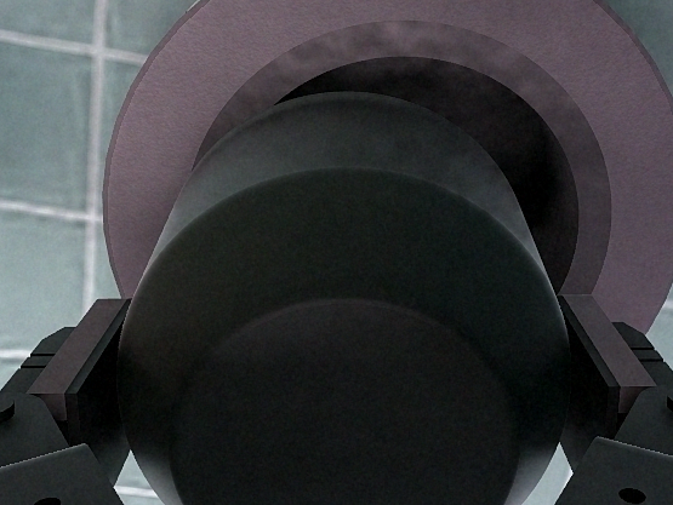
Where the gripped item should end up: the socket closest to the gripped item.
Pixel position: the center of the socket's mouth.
(400, 234)
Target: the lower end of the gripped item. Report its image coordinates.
(348, 273)
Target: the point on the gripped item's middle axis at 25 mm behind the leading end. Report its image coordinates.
(347, 323)
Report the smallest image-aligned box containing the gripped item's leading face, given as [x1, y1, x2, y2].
[163, 92, 529, 432]
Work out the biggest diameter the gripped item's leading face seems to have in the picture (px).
365
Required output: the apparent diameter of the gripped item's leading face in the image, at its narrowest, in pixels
340
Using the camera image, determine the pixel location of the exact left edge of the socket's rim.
(219, 245)
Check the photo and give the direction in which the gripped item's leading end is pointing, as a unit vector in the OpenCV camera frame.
[-0.04, -0.30, 0.95]
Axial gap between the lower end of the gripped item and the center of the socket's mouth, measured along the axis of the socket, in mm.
7.1 mm
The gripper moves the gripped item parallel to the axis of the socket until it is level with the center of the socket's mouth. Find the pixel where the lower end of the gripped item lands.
(348, 258)
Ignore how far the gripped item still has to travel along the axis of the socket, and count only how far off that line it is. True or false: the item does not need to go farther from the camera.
True
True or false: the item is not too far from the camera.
False
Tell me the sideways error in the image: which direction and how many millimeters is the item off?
Left, 11.4 mm
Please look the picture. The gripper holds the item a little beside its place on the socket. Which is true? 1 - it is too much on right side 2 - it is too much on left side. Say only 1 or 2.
2
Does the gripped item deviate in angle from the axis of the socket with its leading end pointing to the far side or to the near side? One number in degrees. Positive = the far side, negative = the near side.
6
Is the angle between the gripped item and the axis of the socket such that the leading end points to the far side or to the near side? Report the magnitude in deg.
6 degrees to the far side
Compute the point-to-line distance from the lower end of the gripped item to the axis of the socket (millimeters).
12.4
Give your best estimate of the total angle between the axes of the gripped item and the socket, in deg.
6
